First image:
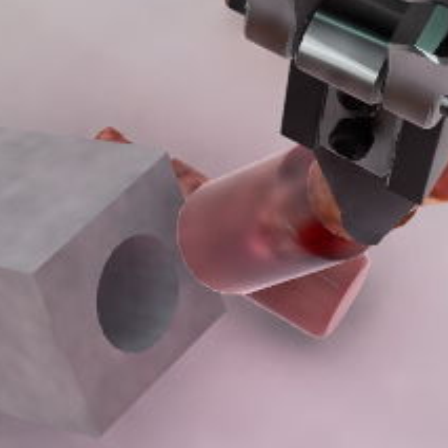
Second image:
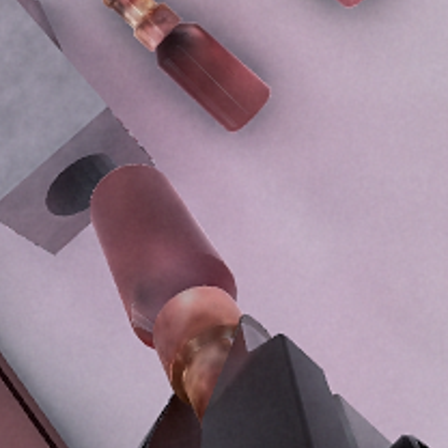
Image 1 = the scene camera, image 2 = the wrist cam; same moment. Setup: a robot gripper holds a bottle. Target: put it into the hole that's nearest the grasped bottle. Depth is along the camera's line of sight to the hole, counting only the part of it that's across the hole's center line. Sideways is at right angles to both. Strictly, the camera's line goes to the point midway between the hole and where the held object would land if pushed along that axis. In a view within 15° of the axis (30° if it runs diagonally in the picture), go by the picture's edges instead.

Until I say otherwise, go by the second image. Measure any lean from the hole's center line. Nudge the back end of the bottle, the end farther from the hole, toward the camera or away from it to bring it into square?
Away from it
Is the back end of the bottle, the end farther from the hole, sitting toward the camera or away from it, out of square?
Toward the camera
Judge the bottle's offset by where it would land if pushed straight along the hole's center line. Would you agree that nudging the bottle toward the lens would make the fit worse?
Yes
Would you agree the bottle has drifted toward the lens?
Yes
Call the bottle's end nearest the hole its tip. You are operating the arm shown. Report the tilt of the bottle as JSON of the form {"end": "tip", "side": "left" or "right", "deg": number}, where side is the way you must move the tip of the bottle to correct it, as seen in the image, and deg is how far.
{"end": "tip", "side": "left", "deg": 7}
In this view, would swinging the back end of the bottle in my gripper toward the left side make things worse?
Yes
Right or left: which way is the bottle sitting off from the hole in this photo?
right
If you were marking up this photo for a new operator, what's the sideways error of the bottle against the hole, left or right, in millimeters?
Right, 7 mm
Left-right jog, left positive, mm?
7 mm
